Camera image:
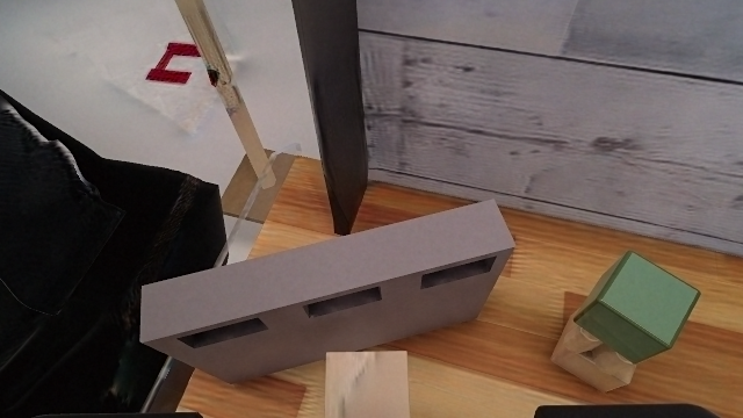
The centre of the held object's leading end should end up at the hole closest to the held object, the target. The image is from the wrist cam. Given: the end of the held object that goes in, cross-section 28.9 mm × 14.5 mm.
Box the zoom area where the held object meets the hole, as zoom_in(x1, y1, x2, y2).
zoom_in(240, 188, 470, 418)
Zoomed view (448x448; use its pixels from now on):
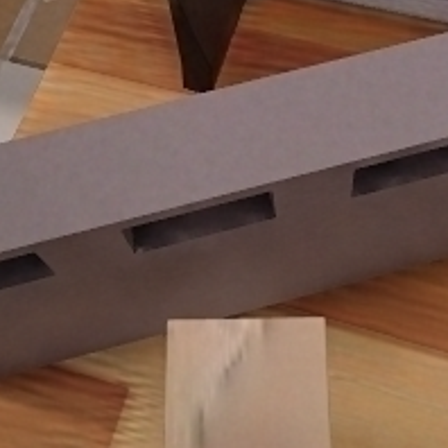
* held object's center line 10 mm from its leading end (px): (247, 379)
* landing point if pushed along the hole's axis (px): (221, 215)
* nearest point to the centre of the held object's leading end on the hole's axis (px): (225, 331)

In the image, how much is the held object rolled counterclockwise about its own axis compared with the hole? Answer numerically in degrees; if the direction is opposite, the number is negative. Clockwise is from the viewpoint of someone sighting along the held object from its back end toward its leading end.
-2
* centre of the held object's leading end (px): (246, 323)

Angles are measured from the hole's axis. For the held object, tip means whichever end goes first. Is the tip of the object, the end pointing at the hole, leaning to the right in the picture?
Yes

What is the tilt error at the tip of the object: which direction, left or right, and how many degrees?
Right, 13°
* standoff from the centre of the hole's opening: 21.9 mm
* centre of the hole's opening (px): (201, 223)
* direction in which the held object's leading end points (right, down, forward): [-0.01, -0.89, 0.45]
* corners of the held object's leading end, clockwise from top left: (166, 318), (325, 315), (320, 327), (174, 329)
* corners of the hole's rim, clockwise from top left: (120, 229), (273, 190), (275, 217), (135, 254)
